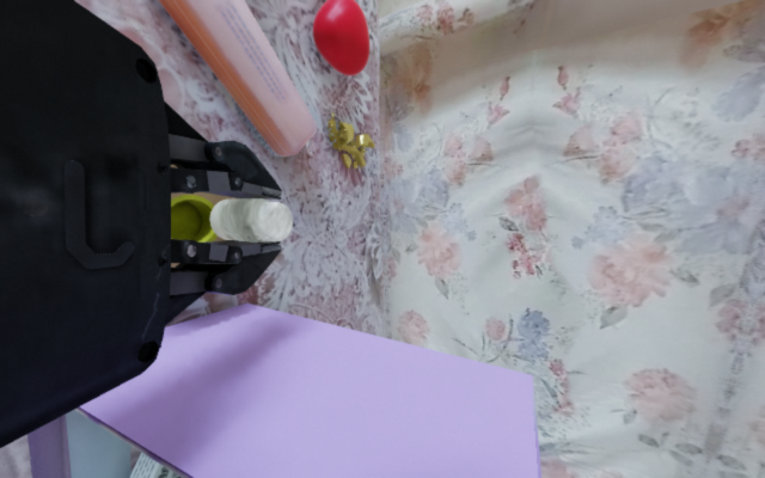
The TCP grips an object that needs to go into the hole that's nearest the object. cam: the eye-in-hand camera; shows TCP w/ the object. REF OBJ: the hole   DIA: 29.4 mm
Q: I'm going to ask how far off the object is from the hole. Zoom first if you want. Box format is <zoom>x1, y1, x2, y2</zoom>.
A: <zoom>140, 120, 340, 320</zoom>
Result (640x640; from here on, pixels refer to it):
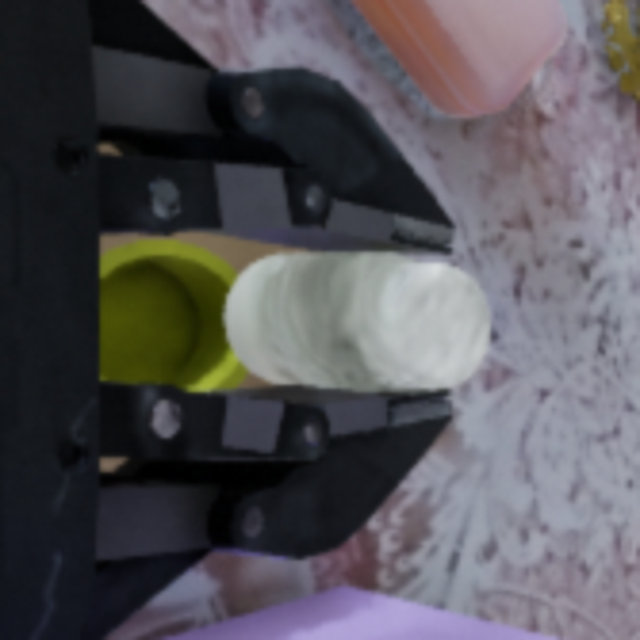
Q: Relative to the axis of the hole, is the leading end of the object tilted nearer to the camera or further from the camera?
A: Nearer
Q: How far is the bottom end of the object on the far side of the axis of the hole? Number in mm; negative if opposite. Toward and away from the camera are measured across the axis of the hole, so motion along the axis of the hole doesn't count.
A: 9
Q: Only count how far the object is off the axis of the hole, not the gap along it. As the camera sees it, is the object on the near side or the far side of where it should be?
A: the far side
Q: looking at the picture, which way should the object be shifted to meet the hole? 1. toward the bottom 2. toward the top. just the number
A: 1
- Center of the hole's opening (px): (169, 329)
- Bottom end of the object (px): (288, 319)
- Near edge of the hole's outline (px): (79, 323)
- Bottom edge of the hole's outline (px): (164, 402)
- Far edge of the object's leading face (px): (348, 324)
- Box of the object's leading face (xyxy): [219, 254, 348, 384]
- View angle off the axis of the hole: 25°
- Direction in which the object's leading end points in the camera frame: [-0.88, -0.06, 0.47]
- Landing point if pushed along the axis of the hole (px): (219, 315)
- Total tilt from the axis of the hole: 2°
